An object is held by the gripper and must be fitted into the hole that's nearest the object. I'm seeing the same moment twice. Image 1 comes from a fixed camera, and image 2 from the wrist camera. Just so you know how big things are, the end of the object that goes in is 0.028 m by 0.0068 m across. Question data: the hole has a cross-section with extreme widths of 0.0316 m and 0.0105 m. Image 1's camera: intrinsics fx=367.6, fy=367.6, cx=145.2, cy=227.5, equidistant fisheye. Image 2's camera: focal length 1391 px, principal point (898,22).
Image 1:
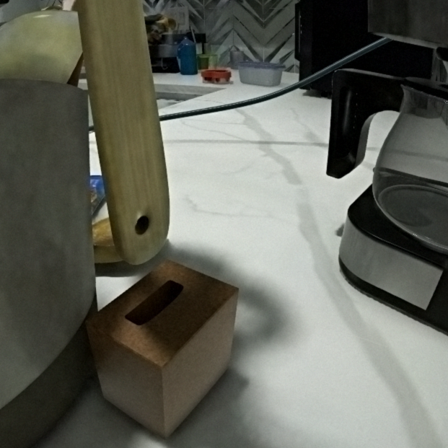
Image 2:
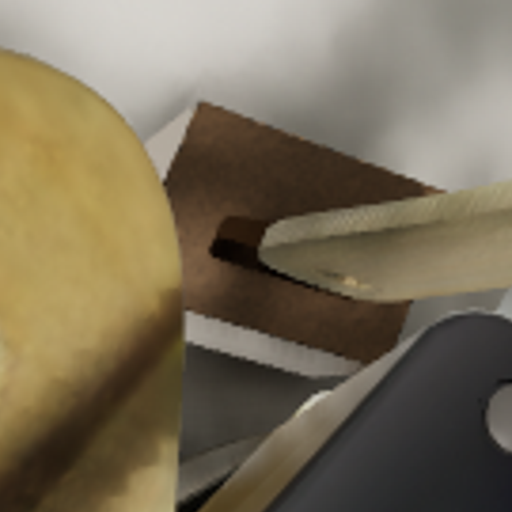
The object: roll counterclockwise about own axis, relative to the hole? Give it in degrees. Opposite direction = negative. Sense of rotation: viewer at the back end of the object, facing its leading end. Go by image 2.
-3
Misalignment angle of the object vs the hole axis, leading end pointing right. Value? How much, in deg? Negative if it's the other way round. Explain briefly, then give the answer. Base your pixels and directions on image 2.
Leading end at (308,267)
50 mm back along its center line: (410,245)
If it were straight, that would be at (391,242)
The difference has a component of 18.9 px right
At about 5.91 px/mm, that's 18.9 / 5.91 = 3.2 mm
Its back end leans asin(3.2 / 50) = 4° that way, so its leading end points left
Answer: -4
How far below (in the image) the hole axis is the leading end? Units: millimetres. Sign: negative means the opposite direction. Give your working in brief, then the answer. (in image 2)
Leading end at (308,267), hole at (293,255)
Gap along the axis ≈ 21.4 mm
Pushed straight in, it lands at (278,276)
Its miss has a component of 21.3 px down in the image
Scale that way ≈ 4.85 px/mm
Offset = 21.3 / 4.85 = 4.4 mm
Answer: 4.4
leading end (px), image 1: (147,256)
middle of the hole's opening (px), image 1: (157,302)
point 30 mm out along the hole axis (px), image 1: (153,243)
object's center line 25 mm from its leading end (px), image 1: (140,202)
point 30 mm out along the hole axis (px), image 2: (335,241)
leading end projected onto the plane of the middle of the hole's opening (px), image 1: (150,296)
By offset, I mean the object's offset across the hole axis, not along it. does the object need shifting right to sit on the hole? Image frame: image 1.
yes
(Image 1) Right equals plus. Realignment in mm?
2.8 mm
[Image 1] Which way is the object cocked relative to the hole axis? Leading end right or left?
right
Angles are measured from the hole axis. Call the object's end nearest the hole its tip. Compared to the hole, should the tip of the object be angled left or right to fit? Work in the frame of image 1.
Left.
